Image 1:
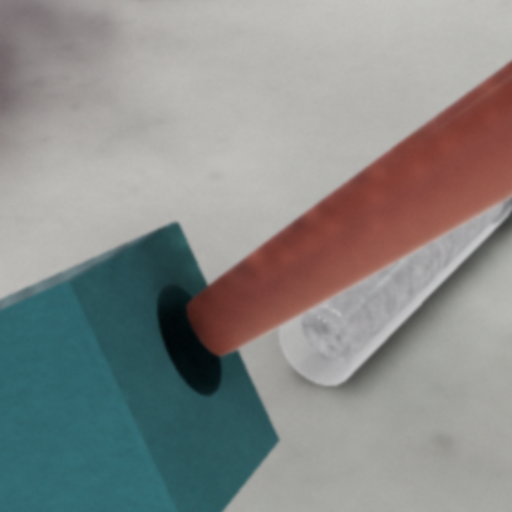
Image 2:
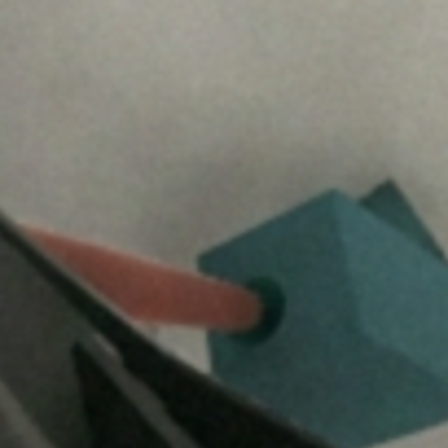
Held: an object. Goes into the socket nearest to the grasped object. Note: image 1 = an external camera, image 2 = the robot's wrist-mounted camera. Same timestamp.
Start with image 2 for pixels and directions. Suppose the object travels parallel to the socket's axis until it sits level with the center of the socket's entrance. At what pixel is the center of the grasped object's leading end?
(253, 313)
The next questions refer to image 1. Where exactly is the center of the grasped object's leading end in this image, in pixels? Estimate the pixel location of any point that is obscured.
(197, 334)
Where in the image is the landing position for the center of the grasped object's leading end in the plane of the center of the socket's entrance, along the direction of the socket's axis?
(190, 337)
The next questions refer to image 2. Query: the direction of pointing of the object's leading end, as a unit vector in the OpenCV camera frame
[0.74, 0.17, 0.65]
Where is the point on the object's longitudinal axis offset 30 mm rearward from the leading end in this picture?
(110, 284)
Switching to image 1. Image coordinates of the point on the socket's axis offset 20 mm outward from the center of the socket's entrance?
(374, 263)
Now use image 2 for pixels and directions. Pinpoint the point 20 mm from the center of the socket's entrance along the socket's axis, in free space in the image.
(172, 268)
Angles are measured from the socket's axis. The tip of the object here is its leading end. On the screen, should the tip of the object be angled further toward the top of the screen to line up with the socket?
No
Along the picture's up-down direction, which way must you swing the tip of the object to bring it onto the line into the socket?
Downward
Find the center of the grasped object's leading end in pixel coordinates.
(250, 311)
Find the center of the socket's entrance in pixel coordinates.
(254, 311)
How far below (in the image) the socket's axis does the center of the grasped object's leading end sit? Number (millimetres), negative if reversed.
+0.3
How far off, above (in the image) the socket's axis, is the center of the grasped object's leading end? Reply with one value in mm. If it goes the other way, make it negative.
-0.3
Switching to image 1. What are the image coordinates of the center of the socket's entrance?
(190, 339)
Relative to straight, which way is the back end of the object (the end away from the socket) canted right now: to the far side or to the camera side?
Far side
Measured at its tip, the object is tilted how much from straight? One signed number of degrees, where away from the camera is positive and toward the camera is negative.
-5°
